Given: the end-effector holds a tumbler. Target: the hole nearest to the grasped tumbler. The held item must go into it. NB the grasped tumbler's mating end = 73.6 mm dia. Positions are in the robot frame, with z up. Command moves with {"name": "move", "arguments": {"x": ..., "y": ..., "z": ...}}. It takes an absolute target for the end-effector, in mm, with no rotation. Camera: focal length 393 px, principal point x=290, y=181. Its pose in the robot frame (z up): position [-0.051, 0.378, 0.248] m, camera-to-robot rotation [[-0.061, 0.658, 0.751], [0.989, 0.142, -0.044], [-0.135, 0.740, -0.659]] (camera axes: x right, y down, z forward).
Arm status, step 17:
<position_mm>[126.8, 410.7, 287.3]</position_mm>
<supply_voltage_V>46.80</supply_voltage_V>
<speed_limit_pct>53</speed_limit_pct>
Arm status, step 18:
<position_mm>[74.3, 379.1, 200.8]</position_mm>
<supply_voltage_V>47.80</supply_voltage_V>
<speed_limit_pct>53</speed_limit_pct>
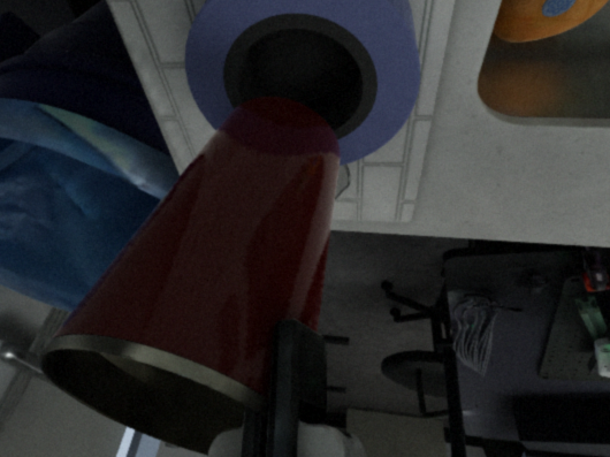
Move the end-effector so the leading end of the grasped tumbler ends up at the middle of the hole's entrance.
{"name": "move", "arguments": {"x": 54.2, "y": 384.3, "z": 169.6}}

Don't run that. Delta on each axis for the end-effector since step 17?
[-52.5, -31.6, -86.5]
